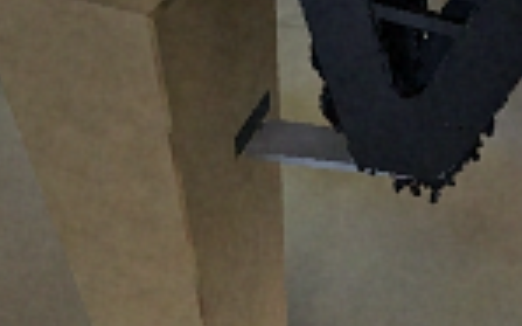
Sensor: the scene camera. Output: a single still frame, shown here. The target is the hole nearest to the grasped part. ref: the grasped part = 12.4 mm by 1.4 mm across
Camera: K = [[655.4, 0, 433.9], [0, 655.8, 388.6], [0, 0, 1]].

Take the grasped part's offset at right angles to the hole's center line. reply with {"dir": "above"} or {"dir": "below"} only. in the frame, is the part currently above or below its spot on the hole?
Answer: {"dir": "below"}
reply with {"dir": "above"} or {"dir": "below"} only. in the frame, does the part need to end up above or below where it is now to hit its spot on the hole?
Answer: {"dir": "above"}
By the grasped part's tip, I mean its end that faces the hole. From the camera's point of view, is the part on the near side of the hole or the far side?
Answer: The near side.
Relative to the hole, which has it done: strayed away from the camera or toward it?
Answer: toward
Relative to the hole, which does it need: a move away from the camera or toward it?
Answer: away
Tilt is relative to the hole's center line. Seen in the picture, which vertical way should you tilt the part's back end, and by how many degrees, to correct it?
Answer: Down, 6.0°
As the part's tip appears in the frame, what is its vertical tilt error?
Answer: Tip tilted down
